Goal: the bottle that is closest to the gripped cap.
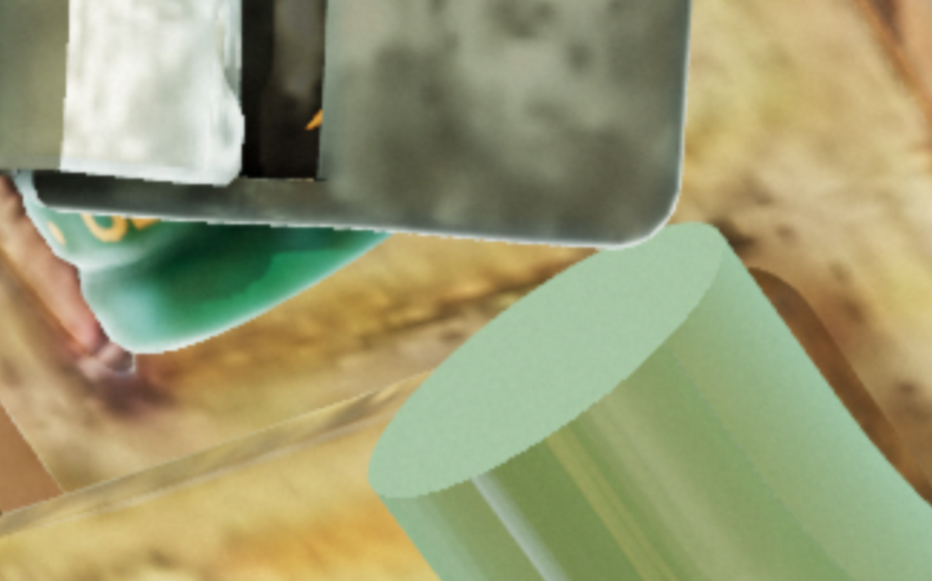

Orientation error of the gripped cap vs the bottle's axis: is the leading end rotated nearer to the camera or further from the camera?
Nearer
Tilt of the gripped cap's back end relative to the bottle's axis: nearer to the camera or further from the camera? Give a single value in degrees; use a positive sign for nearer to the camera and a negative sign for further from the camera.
-5
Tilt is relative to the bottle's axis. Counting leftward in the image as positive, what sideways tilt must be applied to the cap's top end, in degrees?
3°
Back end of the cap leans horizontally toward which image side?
Right
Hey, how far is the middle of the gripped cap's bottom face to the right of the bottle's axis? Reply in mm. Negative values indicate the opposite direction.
-4.6
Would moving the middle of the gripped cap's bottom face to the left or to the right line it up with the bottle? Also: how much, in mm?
4.6 mm right
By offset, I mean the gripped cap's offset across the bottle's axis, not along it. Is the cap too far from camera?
Yes
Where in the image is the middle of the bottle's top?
(544, 357)
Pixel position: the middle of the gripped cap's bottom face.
(344, 214)
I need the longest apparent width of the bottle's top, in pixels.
428
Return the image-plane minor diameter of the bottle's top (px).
128
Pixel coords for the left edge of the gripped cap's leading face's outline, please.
(123, 358)
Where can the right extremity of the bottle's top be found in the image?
(719, 228)
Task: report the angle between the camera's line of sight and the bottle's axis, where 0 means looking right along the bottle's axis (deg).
73
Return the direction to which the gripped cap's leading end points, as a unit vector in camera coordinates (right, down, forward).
[0.53, 0.84, 0.14]
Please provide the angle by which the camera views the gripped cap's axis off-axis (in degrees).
80
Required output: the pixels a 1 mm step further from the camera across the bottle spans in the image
5.1
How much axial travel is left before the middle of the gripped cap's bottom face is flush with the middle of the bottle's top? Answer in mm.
12.0 mm
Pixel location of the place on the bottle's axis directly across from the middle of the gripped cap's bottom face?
(427, 197)
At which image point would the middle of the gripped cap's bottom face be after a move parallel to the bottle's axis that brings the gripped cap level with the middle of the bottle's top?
(459, 371)
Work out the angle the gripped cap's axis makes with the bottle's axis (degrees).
6
